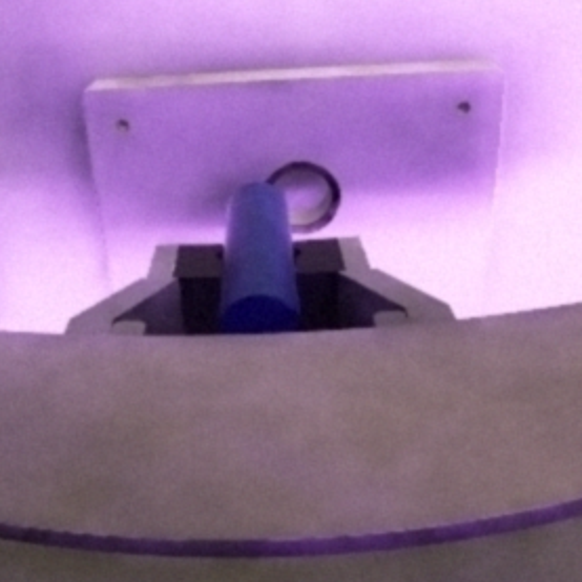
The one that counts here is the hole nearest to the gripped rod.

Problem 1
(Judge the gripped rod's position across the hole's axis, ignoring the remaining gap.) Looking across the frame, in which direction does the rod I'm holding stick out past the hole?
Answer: To the left.
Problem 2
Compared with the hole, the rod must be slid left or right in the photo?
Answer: Right
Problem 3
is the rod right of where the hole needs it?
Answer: no
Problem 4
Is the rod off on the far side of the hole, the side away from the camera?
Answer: No
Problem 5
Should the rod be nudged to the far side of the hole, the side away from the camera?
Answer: Yes
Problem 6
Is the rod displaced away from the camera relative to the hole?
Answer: No
